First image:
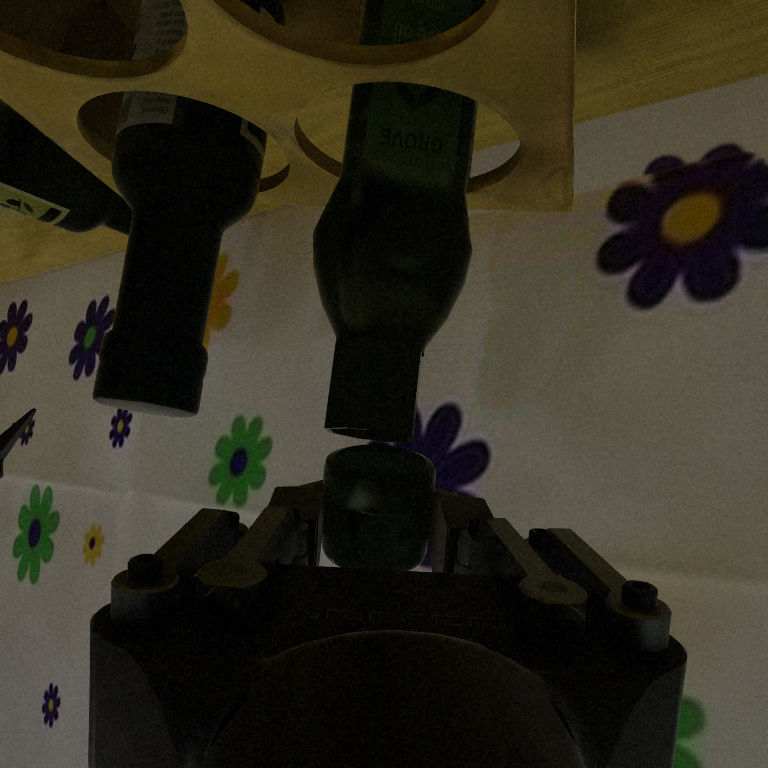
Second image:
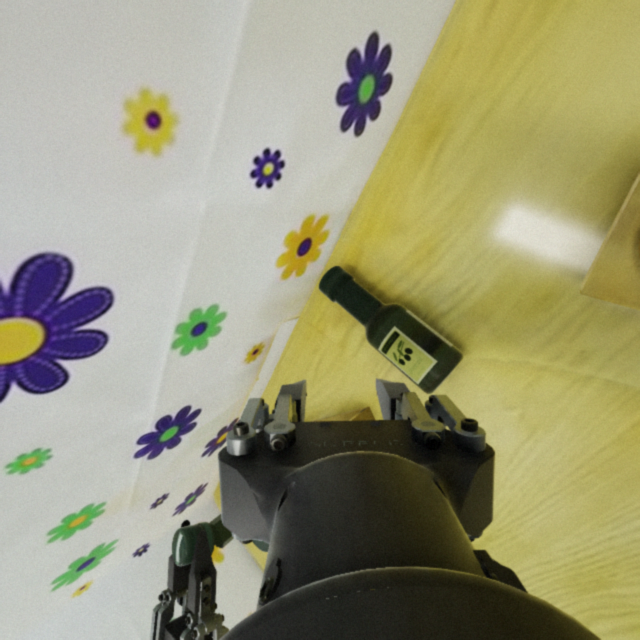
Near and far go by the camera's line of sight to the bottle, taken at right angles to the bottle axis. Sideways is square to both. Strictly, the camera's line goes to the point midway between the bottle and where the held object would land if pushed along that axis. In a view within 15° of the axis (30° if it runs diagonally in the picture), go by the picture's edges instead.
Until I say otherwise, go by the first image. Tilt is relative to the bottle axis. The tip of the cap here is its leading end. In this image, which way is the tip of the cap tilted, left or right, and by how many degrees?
Left, 3 degrees
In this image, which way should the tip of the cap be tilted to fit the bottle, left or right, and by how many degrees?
Right, 3 degrees
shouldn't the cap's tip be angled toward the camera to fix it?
no
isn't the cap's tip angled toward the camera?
yes
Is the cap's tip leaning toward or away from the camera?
It's leaning toward the camera.
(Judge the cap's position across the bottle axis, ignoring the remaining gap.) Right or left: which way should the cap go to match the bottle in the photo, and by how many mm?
Left, 4.0 mm
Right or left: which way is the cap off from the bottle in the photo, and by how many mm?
Right, 4.0 mm
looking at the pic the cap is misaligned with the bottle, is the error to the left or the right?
to the right
